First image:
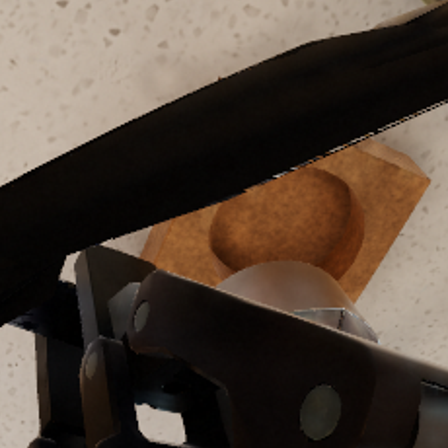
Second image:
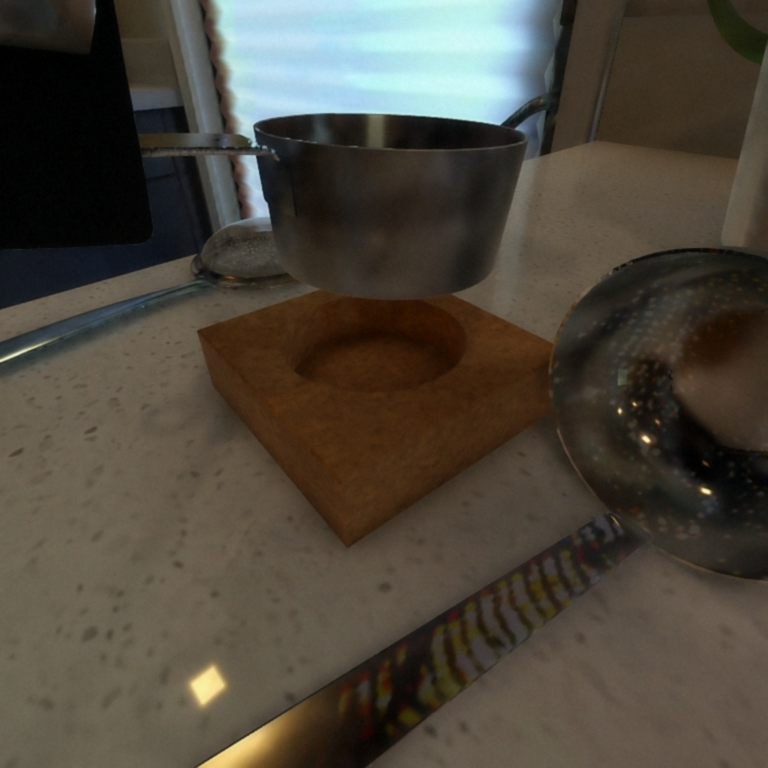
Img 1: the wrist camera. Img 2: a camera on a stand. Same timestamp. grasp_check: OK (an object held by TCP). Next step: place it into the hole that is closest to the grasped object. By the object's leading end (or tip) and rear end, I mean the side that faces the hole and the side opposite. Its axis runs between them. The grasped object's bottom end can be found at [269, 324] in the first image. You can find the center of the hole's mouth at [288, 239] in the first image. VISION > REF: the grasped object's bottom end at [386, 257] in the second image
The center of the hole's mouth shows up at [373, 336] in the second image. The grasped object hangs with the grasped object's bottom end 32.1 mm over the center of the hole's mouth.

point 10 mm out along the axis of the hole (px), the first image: [294, 254]
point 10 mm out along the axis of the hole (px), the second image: [372, 307]
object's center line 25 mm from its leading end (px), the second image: [390, 141]
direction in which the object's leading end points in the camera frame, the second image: [-0.03, 0.82, 0.57]
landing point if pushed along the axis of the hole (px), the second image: [387, 366]
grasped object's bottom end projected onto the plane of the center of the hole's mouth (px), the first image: [251, 269]

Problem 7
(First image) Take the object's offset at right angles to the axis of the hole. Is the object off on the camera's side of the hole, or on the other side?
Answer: the other side

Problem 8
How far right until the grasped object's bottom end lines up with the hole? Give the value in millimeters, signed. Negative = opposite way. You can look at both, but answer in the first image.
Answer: 15.8

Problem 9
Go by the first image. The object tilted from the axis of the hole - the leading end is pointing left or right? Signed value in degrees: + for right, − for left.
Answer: -3

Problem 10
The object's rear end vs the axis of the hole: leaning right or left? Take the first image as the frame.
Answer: right

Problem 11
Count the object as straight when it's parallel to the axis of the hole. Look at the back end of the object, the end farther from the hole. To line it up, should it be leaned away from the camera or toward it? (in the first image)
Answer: Toward it

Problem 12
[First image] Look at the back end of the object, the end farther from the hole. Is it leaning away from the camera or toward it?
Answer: Away
